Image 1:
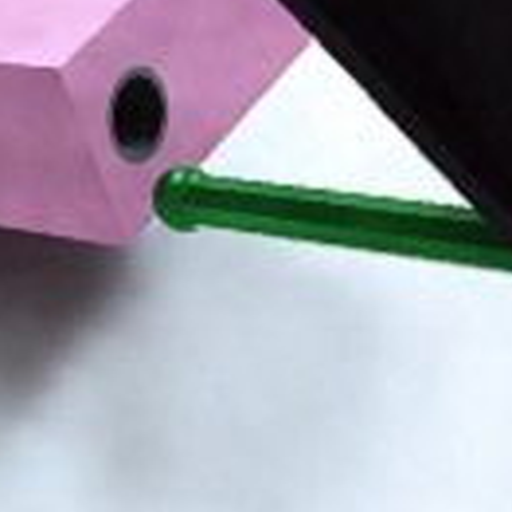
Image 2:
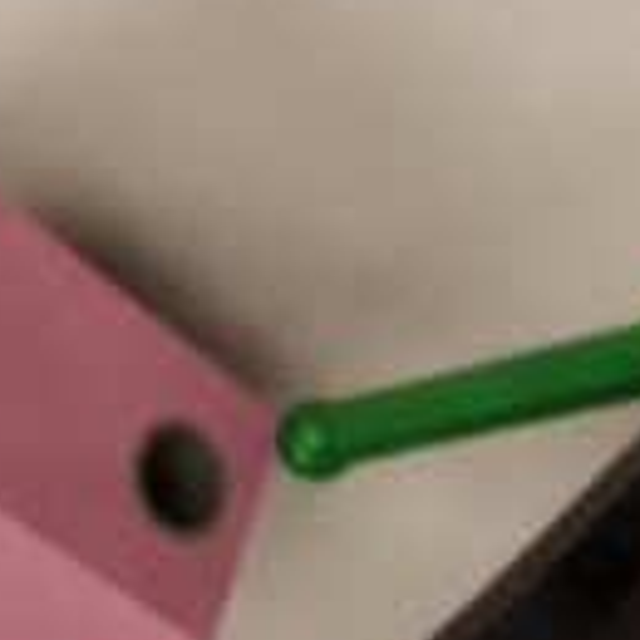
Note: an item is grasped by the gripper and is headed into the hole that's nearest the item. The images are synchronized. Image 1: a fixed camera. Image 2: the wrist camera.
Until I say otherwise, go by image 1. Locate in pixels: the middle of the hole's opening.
x=138, y=114
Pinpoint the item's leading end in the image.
x=159, y=195
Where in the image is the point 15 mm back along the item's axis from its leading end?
x=309, y=216
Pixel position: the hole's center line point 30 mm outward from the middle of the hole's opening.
x=455, y=148
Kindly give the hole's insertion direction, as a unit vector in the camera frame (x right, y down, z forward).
[-0.72, 0.02, 0.70]
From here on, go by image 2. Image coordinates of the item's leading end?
x=287, y=446
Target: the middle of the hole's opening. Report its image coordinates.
x=181, y=479
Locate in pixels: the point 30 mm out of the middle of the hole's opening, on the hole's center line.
x=566, y=371
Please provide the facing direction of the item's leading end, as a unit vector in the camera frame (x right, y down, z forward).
[-0.75, 0.21, 0.63]
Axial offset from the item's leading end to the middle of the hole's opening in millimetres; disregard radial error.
3.6 mm
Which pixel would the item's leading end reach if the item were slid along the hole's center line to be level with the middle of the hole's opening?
x=248, y=457
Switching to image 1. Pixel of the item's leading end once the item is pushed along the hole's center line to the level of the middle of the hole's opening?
x=125, y=190
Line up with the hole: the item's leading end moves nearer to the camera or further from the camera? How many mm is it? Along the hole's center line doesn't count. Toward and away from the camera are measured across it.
0.6 mm further
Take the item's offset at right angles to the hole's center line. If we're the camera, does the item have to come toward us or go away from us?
away from us
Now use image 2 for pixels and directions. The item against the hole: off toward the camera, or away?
away
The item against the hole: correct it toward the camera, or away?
toward the camera
